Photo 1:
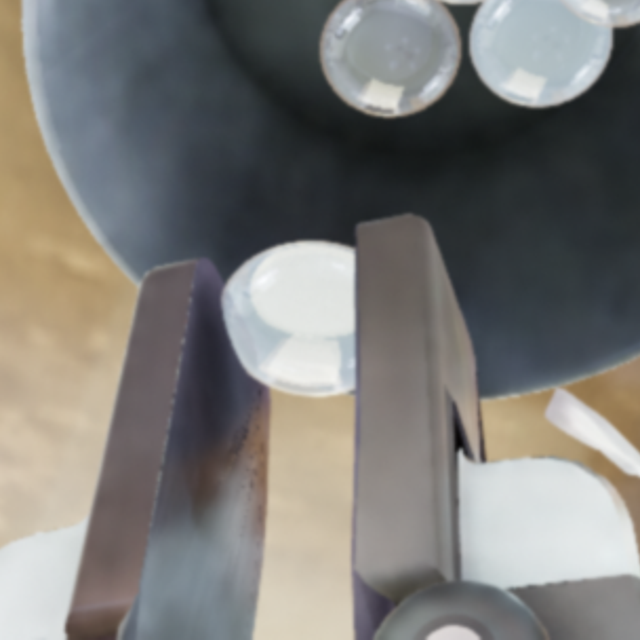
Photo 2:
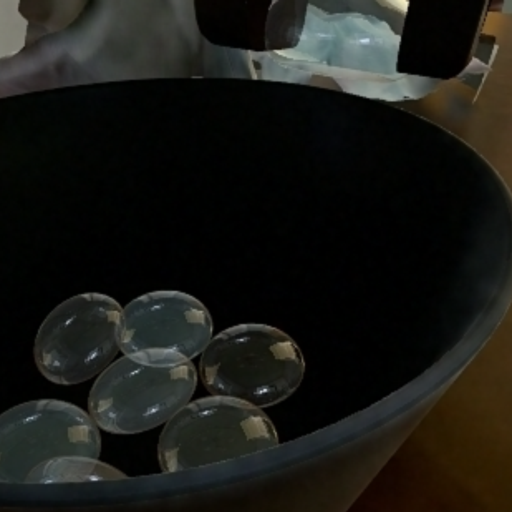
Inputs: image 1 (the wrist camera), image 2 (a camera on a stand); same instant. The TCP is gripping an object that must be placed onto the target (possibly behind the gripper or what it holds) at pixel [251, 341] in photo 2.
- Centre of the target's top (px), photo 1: (391, 67)
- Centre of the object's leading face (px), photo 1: (315, 294)
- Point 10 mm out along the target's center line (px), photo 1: (392, 100)
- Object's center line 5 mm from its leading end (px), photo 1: (313, 331)
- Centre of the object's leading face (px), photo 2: (337, 71)
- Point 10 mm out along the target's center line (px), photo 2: (249, 293)
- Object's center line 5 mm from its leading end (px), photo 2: (345, 20)
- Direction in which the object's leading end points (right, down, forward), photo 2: [-0.11, 0.79, 0.60]
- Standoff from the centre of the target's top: 41.0 mm
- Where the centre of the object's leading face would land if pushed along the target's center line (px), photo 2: (314, 337)
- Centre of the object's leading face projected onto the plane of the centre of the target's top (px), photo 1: (328, 116)
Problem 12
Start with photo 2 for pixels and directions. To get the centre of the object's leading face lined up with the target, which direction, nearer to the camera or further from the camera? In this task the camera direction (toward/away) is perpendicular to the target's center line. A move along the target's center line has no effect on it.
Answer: Nearer
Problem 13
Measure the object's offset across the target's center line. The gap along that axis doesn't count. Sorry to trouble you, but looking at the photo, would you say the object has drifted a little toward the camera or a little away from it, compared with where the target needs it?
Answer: away
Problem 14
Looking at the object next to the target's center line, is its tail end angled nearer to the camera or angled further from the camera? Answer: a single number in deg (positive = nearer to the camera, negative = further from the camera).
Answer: -10.1
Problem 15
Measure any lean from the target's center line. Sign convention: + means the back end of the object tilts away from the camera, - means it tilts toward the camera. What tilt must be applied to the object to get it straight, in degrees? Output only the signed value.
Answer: -10.1
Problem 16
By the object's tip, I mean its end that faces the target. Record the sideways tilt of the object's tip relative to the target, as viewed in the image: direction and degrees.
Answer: Left, 6.6°
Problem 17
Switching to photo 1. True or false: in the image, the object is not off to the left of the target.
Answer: False
